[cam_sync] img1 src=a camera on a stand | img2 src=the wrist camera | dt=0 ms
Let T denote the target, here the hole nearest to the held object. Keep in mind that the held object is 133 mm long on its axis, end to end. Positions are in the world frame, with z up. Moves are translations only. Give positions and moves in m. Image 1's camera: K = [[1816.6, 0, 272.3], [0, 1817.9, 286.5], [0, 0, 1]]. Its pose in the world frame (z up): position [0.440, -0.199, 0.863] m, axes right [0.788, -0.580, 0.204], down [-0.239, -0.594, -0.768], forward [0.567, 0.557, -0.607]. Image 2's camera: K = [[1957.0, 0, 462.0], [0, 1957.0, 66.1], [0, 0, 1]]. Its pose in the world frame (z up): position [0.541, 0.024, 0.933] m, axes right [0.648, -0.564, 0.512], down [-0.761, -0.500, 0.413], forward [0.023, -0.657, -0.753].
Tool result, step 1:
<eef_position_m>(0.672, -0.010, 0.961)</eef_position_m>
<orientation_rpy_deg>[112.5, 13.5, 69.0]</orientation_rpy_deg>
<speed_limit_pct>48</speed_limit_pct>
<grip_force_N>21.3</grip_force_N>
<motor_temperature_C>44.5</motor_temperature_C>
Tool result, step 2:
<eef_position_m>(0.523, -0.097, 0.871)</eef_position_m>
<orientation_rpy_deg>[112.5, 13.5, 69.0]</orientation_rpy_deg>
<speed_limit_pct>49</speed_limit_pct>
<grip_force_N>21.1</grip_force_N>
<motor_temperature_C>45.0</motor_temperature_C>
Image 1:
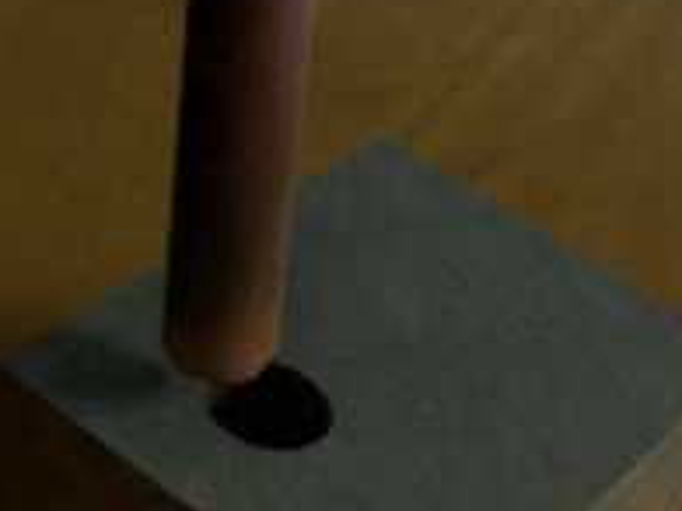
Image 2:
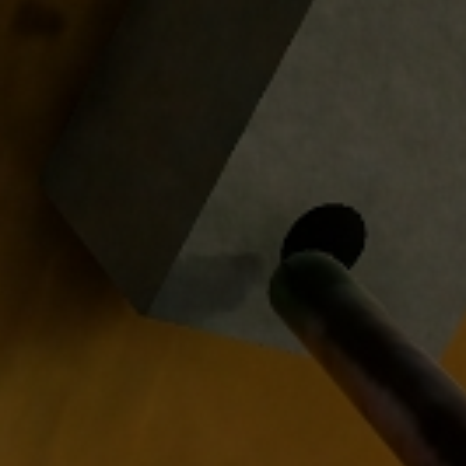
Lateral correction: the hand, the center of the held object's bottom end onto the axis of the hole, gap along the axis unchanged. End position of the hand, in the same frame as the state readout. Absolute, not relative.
(0.527, -0.099, 0.871)

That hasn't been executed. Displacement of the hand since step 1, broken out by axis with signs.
(-0.149, -0.087, -0.090)

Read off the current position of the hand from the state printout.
(0.523, -0.097, 0.871)

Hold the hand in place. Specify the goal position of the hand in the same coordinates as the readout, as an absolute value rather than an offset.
(0.523, -0.097, 0.871)
